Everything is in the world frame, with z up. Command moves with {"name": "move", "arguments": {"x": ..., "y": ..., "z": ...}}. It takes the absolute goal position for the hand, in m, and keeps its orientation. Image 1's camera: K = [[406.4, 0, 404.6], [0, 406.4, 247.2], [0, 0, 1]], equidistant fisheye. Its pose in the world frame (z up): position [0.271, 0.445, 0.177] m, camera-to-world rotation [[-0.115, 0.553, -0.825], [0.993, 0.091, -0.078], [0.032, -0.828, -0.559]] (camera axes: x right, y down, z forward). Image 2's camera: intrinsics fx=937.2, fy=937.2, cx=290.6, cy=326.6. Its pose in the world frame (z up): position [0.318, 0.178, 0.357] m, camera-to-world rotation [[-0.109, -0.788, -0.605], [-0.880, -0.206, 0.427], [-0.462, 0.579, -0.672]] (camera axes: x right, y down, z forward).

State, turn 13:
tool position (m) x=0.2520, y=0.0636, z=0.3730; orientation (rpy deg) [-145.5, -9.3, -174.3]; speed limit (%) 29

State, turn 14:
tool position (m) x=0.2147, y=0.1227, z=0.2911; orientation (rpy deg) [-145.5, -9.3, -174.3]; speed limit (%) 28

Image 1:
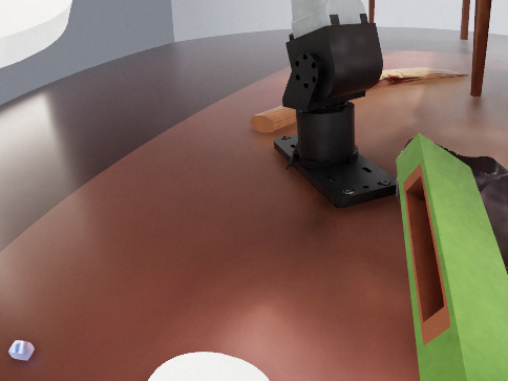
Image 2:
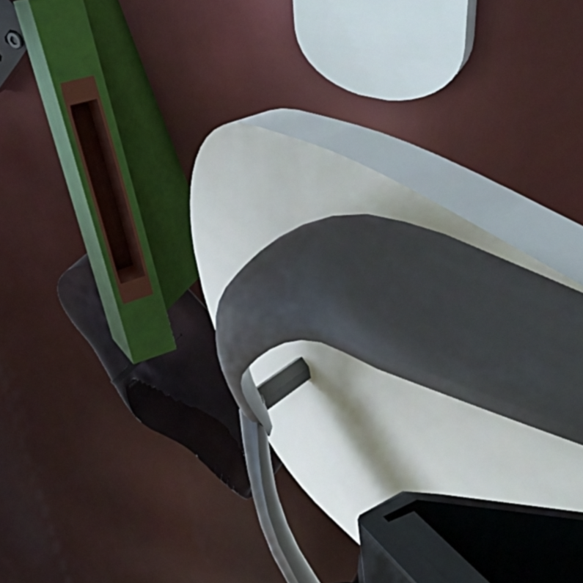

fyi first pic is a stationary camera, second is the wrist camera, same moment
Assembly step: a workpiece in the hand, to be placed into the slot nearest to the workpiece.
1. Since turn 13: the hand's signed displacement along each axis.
x=-0.0373, y=0.0591, z=-0.0819
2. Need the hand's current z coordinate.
0.2911 m
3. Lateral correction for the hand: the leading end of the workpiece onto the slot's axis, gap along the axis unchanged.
{"name": "move", "arguments": {"x": 0.2050, "y": 0.1156, "z": 0.2857}}
